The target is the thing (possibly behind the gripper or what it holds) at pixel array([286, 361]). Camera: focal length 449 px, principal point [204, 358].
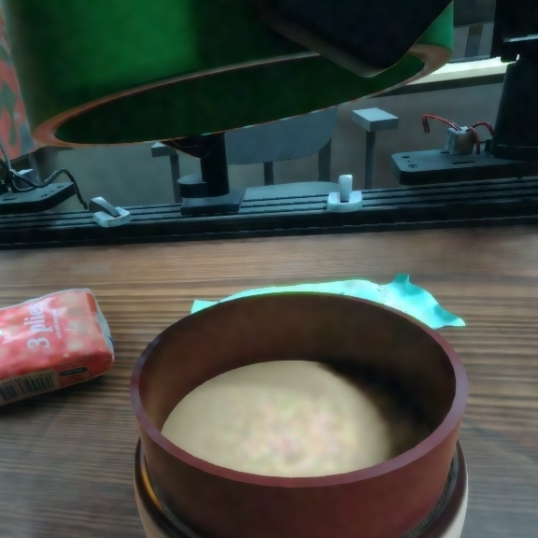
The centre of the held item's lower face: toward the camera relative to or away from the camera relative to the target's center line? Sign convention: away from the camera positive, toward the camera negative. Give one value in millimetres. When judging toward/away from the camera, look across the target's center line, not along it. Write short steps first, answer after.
Leading end at [231, 110], target at [286, 361]
Gap along the axis ≈ 40.2 mm
Pushed straight on, it lands at [247, 315]
Its miss has a component of 48.0 px away from the camera
Scale that way ≈ 2.53 px/mm
Offset = 48.0 / 2.53 = 19.0 mm
Answer: 19.0
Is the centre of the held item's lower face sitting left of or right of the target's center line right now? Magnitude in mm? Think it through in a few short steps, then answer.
Leading end at [231, 110], target at [286, 361]
Gap along the axis ≈ 40.2 mm
Pushed straight on, it lands at [247, 315]
Its miss has a component of 36.8 px left
Scale that way ≈ 4.95 px/mm
Offset = 36.8 / 4.95 = 7.4 mm
Answer: left, 7.4 mm
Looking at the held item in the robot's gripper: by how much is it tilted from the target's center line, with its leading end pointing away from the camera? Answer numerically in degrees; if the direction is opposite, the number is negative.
-12
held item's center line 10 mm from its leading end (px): [223, 43]
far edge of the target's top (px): [278, 291]
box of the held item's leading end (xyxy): [32, 43, 452, 147]
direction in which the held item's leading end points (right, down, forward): [0.16, 0.92, 0.36]
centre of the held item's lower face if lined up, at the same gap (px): [280, 117]
